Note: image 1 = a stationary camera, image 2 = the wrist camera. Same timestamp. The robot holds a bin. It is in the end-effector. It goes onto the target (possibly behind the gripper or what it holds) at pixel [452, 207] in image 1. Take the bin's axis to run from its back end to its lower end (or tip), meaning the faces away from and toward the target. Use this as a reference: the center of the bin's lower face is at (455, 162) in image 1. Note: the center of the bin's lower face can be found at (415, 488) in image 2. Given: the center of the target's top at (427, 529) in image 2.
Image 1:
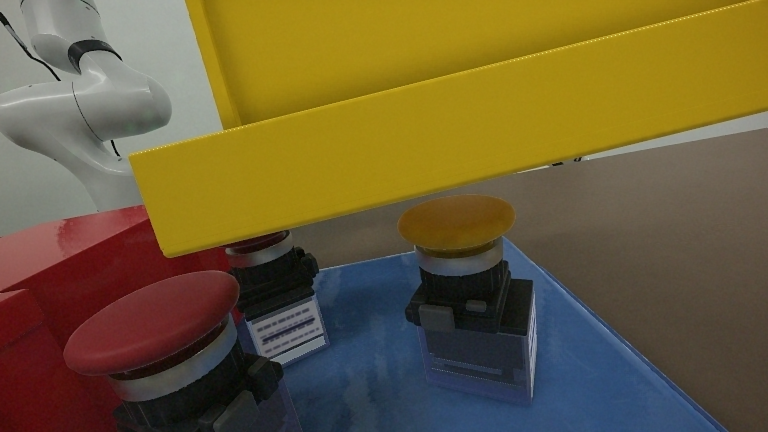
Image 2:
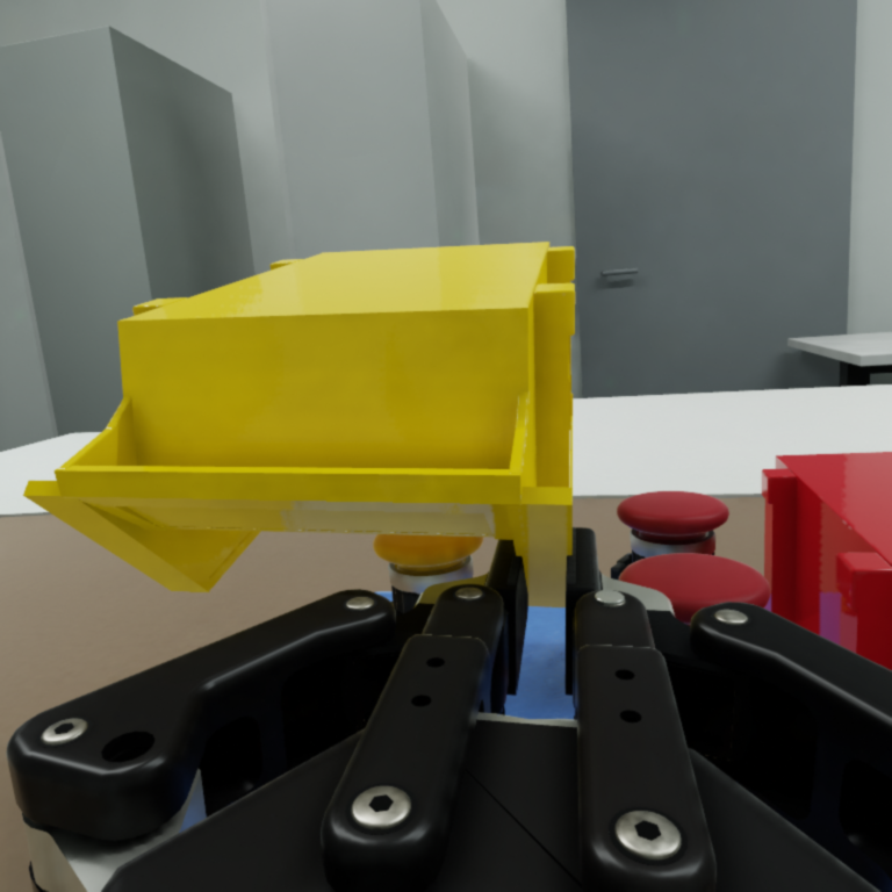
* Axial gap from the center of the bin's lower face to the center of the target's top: 15.4 mm
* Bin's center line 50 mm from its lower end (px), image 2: (403, 350)
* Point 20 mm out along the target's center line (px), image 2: (422, 475)
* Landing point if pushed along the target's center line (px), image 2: (419, 530)
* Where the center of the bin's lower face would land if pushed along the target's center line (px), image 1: (460, 205)
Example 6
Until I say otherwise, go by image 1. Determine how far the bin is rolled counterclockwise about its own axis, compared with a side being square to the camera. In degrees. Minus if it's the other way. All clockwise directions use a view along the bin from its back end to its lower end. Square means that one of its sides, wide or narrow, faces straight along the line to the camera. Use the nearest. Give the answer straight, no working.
+14
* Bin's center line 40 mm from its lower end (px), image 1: (429, 36)
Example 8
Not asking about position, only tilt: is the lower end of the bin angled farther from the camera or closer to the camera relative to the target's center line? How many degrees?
Closer, 8 deg
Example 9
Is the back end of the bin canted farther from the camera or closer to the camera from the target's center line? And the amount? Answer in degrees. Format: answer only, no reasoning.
Farther, 8 deg
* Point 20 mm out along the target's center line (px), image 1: (445, 149)
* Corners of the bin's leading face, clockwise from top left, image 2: (331, 422), (572, 422), (572, 611), (168, 593)
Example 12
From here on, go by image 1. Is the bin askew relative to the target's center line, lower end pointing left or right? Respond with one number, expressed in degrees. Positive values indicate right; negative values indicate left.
+5
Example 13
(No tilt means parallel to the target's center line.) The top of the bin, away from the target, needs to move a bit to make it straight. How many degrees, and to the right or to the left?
5° to the right
